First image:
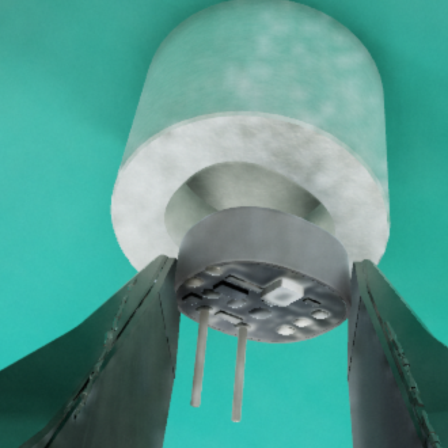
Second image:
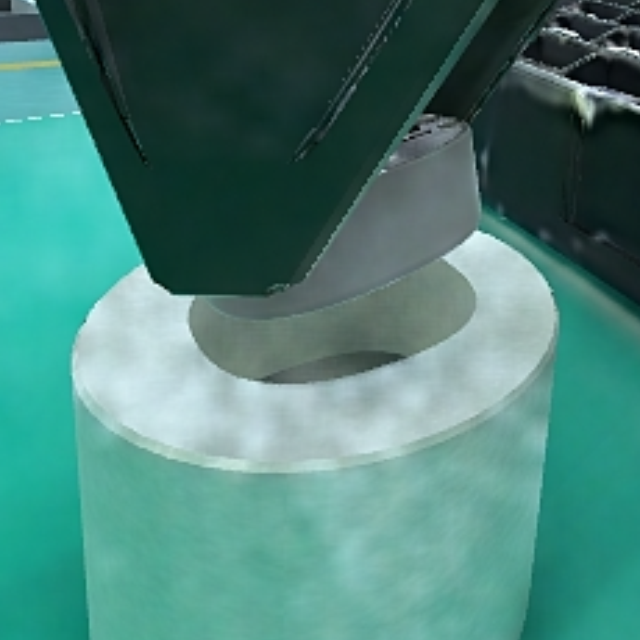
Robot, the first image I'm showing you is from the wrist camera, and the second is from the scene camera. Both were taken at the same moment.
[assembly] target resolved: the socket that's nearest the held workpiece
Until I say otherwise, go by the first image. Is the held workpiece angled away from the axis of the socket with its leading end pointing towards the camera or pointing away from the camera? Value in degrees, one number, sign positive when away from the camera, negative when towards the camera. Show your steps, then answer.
Leading end at (265, 247)
20 mm back along its center line: (257, 363)
If it were straight, that would be at (255, 342)
The difference has a component of 24.4 px away from the camera
At about 4.47 px/mm, that's 24.4 / 4.47 = 5.5 mm
Its rear end leans asin(5.5 / 20) = 16° that way, so its leading end points towards the camera
Final answer: -16

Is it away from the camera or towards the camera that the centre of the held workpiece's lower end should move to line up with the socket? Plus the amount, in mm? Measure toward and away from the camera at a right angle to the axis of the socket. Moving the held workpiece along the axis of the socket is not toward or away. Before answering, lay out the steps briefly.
The first image: leading end at (265, 247), socket at (249, 227)
The second image: leading end at (349, 253), socket at (340, 299)
Let g be the gap along the axis, d the offset away from the first image's camera, and s the offset to the right in the first image
s ≈ 2.9 mm
In the first image it looks 3.0 mm out along the axis: 0.68 g + 0.74 d - 0.01 s = 3.0
In the second image it looks 0.8 mm across the axis (right is positive): -0.84 d - 0.54 s = 0.8
Solving: g = 7.5 mm, d = -2.8 mm
Final answer: 2.8 mm away

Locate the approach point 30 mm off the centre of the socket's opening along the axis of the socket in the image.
(233, 367)

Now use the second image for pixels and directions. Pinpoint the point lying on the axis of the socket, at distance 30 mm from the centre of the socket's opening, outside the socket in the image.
(348, 23)

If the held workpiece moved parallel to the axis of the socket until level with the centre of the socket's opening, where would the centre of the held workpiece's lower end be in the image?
(347, 319)

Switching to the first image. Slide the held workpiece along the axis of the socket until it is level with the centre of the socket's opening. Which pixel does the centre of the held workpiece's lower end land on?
(268, 217)
